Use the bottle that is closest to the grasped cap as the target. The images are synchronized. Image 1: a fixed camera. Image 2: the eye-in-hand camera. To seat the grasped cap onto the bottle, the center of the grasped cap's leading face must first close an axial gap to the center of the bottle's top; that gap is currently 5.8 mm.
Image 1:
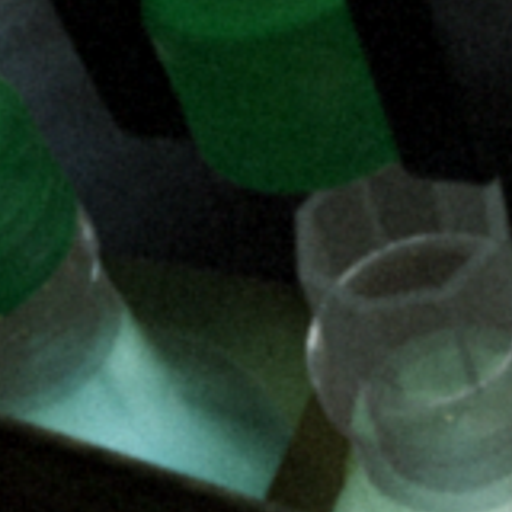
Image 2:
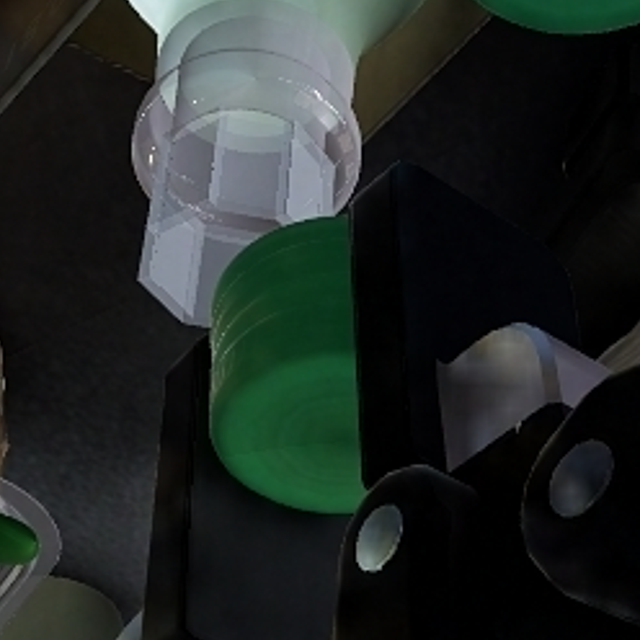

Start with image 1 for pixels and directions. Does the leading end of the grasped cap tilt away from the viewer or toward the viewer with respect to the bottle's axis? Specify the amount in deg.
toward, 3°
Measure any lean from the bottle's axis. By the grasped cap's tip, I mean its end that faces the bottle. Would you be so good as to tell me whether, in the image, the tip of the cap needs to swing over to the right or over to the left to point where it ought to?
It needs to swing 2° over to the left.
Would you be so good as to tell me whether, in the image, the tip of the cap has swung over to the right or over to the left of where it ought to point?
It has swung 2° over to the right.
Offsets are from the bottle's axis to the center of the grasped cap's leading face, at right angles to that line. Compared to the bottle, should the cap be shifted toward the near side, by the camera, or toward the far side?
Toward the near side, 11.2 mm.
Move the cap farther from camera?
No
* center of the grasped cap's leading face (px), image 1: (330, 106)
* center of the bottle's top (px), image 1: (397, 222)
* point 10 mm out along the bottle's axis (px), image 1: (373, 146)
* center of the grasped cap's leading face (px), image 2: (340, 299)
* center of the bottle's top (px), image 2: (233, 269)
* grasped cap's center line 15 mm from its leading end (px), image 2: (342, 413)
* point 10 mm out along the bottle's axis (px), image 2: (224, 341)
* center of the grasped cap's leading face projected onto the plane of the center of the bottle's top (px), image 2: (342, 258)
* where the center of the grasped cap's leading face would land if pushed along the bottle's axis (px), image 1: (345, 148)
